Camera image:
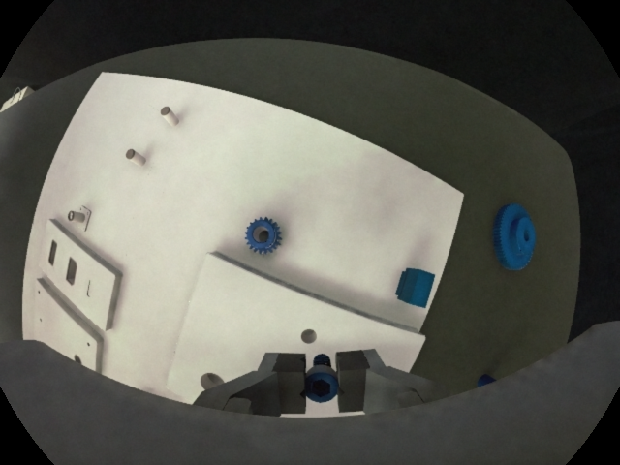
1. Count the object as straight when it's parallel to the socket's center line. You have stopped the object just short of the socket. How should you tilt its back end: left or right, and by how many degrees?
Right, 6°
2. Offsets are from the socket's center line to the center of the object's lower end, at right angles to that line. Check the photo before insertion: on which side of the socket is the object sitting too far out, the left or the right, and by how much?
The right, 3.6 mm
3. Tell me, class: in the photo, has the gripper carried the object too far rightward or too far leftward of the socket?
It has carried it too far rightward.
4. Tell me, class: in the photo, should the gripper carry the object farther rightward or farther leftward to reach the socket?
It should carry it farther leftward.
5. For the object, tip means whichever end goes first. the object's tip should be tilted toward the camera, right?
yes
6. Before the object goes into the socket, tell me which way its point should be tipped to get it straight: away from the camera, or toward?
Toward
